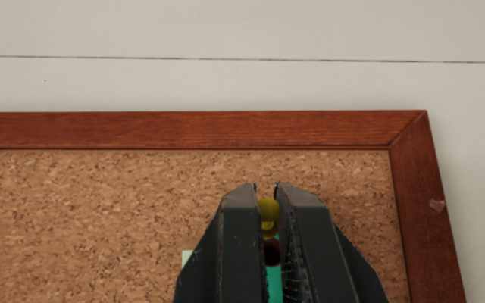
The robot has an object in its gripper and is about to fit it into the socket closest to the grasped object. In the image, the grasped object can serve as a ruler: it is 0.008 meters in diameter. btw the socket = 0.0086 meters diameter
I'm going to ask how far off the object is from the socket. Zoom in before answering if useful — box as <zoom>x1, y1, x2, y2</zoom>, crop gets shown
<zoom>210, 193, 320, 303</zoom>
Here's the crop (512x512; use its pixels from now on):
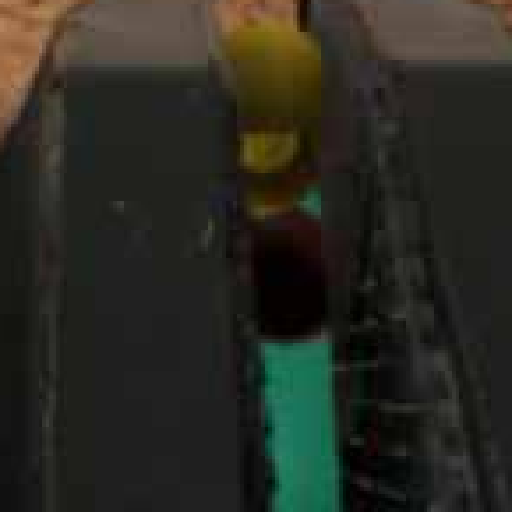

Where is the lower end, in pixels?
[261, 219]

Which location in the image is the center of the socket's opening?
[283, 274]

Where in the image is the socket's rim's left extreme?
[221, 275]

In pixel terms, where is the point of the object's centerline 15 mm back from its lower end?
[265, 132]

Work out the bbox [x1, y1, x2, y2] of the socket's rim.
[222, 213, 343, 337]

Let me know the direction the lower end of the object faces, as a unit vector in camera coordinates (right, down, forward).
[0.04, 0.56, 0.83]

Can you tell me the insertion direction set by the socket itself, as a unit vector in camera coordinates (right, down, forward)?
[0.05, 0.41, 0.91]

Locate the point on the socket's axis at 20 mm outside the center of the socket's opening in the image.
[289, 221]

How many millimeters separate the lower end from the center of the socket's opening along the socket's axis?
Hard to tell when looking along the axis: about 0 to 10 mm. A side view would help.

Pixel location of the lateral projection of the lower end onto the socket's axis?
[284, 262]

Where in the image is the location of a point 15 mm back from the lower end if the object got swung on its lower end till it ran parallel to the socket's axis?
[264, 173]

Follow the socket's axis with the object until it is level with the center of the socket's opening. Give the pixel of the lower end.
[261, 233]

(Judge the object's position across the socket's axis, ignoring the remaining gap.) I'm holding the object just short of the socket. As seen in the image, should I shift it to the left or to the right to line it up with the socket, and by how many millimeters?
To the right, 1.5 mm

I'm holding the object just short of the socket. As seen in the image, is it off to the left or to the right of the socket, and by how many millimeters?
To the left, 1.5 mm

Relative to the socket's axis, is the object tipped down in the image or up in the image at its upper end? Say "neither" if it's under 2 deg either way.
Up

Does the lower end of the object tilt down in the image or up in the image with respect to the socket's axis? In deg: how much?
10 deg down

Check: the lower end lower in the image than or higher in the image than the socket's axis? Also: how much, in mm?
2.9 mm higher

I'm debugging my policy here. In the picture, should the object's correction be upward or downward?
Downward

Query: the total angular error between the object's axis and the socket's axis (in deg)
10
